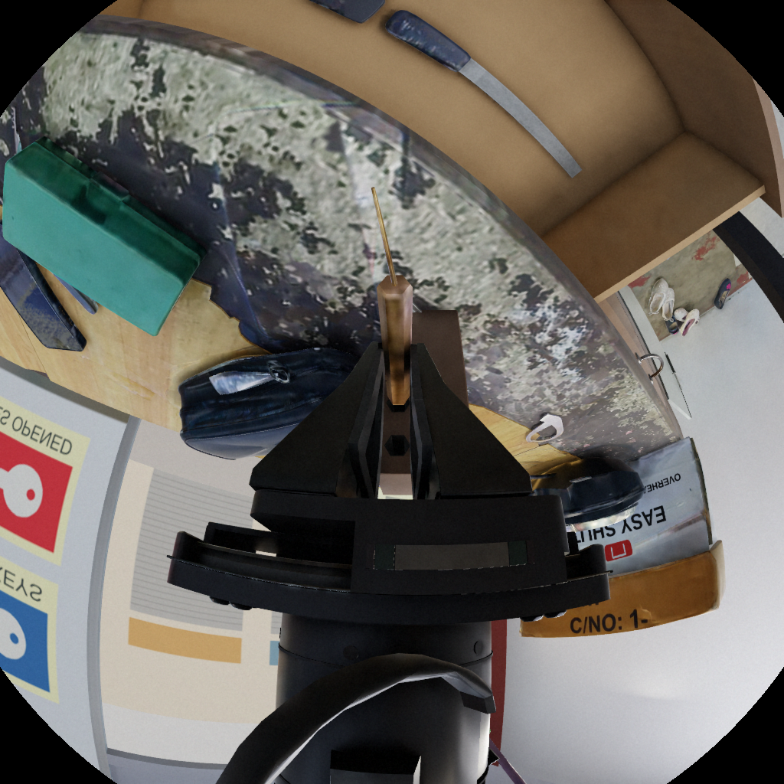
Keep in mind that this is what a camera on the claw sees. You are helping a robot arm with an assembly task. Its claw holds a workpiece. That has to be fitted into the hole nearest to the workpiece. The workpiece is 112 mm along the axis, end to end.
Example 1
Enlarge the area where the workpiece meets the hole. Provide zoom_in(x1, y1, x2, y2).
zoom_in(340, 340, 440, 440)
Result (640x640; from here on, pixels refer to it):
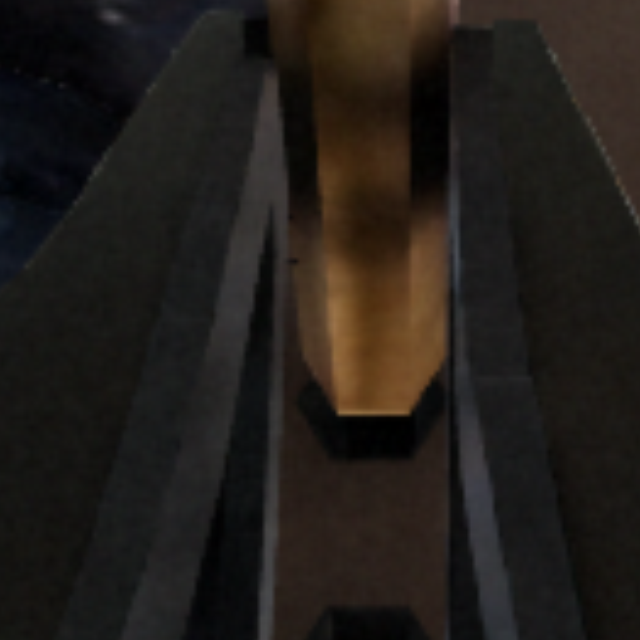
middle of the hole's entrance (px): (372, 401)
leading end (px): (374, 365)
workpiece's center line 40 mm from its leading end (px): (360, 83)
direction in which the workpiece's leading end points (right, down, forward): [0.04, 0.45, 0.89]
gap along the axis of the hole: 9.9 mm
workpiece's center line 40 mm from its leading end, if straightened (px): (348, 43)
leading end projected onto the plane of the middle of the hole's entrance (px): (379, 426)
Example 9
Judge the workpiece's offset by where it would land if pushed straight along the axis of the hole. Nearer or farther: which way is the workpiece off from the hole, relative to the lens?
Nearer
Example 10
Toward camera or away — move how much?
2.4 mm away from the camera.
